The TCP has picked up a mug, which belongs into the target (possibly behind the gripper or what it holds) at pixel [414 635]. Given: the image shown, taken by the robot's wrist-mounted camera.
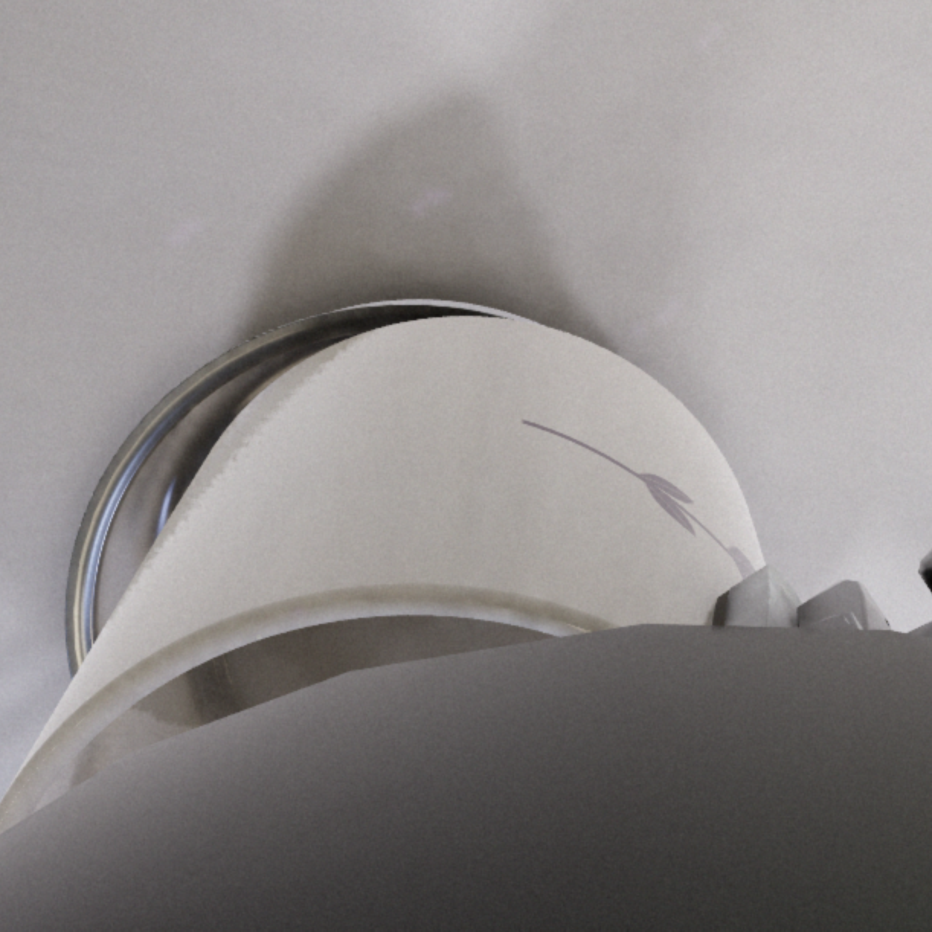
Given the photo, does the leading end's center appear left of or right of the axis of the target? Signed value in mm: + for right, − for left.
6.9
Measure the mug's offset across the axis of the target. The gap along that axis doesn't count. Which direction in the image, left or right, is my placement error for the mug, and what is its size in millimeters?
Right, 6.9 mm
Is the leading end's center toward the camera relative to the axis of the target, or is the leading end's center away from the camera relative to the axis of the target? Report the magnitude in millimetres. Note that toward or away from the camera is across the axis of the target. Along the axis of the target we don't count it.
Toward, 9.6 mm
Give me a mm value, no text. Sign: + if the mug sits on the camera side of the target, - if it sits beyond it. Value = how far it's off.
9.6
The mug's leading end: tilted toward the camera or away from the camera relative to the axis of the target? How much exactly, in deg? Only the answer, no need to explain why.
0°
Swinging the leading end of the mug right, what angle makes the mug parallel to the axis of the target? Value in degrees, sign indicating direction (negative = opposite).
0
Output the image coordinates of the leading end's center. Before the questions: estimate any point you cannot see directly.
[469, 599]
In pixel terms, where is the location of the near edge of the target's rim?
[458, 326]
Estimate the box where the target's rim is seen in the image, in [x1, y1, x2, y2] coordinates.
[86, 325, 734, 918]
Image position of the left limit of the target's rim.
[84, 594]
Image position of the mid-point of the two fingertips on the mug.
[764, 680]
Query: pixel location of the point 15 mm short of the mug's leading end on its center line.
[464, 643]
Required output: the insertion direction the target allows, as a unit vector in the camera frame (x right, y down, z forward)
[-0.08, -0.26, 0.96]
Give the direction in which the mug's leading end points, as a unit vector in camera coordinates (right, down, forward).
[-0.07, -0.25, 0.97]
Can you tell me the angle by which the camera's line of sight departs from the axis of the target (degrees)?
24°
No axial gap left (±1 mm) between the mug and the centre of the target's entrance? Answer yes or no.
No
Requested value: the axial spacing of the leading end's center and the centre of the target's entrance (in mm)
7.0 mm
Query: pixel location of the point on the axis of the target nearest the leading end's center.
[411, 656]
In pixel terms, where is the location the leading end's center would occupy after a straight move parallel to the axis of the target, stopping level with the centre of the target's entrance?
[471, 580]
